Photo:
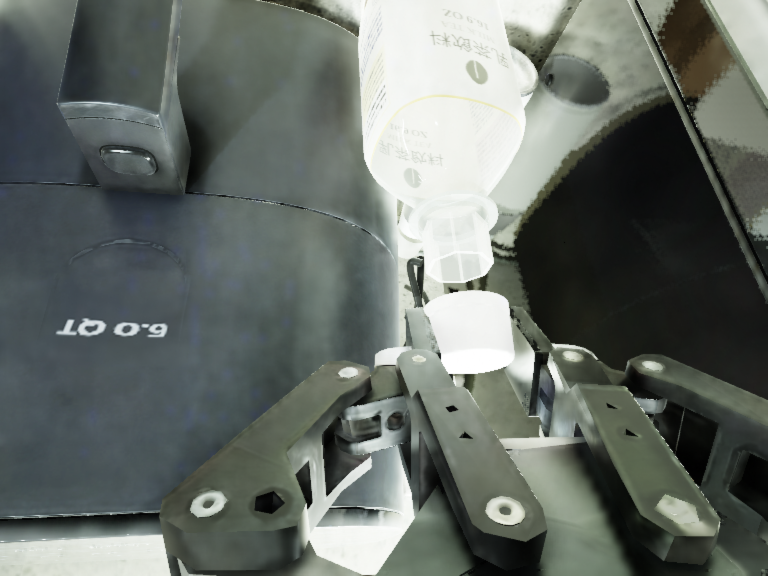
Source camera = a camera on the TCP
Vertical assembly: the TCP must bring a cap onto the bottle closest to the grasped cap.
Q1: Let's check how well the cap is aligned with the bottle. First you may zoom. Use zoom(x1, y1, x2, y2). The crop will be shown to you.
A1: zoom(370, 230, 540, 400)
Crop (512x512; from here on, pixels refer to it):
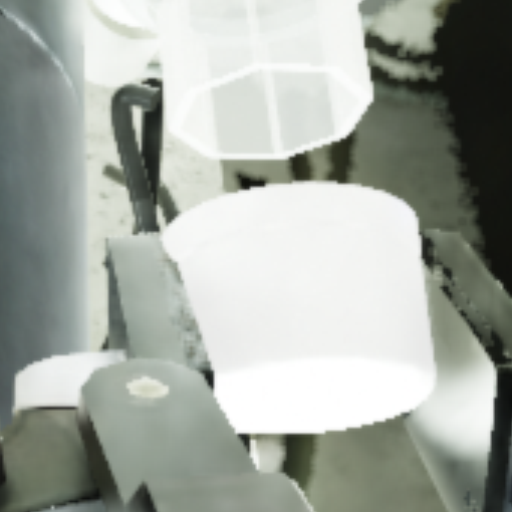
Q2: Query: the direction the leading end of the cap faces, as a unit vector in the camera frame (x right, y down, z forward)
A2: [-0.02, -0.90, 0.43]
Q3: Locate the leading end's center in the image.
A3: (287, 235)
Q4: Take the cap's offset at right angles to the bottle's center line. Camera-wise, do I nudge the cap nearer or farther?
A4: nearer
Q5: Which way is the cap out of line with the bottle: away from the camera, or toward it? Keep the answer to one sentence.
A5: It is out of line away from the camera.
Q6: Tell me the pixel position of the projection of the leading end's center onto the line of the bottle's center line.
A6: (283, 221)
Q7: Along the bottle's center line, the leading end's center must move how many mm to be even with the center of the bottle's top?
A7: 14 mm
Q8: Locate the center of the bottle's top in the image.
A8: (269, 114)
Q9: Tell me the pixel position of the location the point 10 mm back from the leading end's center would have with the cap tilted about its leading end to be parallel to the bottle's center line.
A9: (298, 316)
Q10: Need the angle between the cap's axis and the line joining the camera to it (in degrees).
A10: 67 deg
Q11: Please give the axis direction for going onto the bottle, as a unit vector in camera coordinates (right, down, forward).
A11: [-0.05, -0.89, 0.46]
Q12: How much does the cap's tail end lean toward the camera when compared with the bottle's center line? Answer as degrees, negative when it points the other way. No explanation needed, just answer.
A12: -1
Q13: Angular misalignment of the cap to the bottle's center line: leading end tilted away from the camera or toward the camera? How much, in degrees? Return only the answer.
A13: Toward, 1 deg
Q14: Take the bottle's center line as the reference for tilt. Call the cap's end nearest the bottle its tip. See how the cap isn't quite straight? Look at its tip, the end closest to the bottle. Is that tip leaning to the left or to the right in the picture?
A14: Right
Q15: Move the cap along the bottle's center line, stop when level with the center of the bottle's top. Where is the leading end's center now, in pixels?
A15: (272, 130)
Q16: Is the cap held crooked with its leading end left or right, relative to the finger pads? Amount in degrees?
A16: 0 deg
